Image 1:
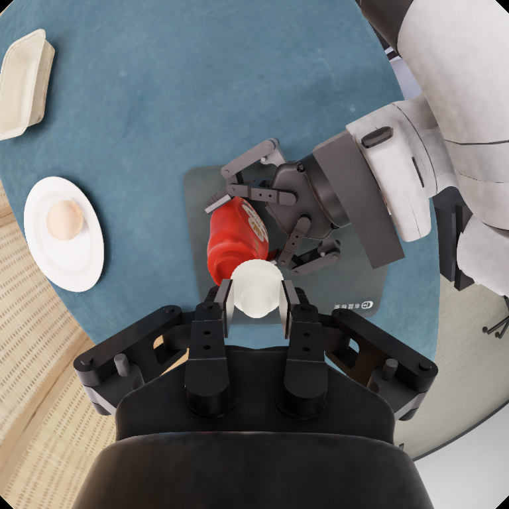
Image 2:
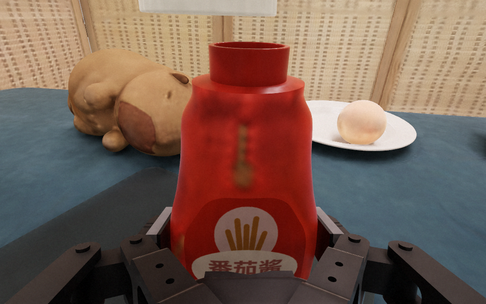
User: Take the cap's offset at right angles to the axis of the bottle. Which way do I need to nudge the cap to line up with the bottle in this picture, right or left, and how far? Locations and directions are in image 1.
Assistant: Left, 19 mm
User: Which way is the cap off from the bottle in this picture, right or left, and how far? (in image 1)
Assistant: Right, 19 mm
